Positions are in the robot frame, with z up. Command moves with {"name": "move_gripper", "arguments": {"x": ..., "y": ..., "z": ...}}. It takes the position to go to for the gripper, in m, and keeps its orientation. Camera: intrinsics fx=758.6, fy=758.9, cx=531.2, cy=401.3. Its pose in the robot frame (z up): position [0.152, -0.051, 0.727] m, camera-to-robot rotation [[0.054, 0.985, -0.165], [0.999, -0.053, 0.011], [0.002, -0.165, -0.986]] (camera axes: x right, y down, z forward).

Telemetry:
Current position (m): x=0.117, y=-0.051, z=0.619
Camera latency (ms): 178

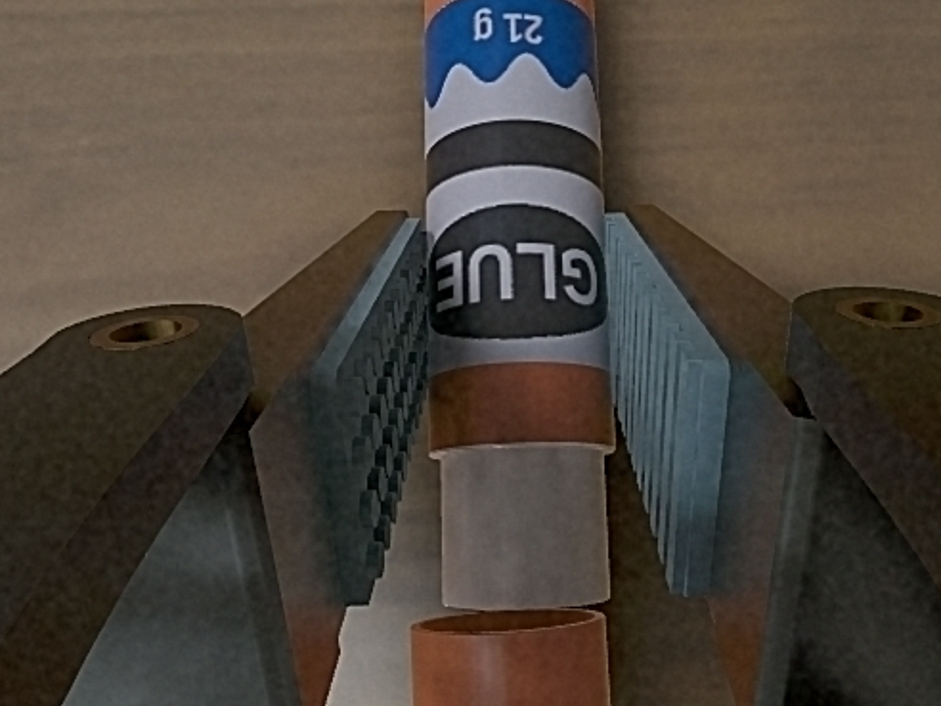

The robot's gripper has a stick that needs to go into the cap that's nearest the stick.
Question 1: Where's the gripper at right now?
x=0.117, y=-0.051, z=0.619
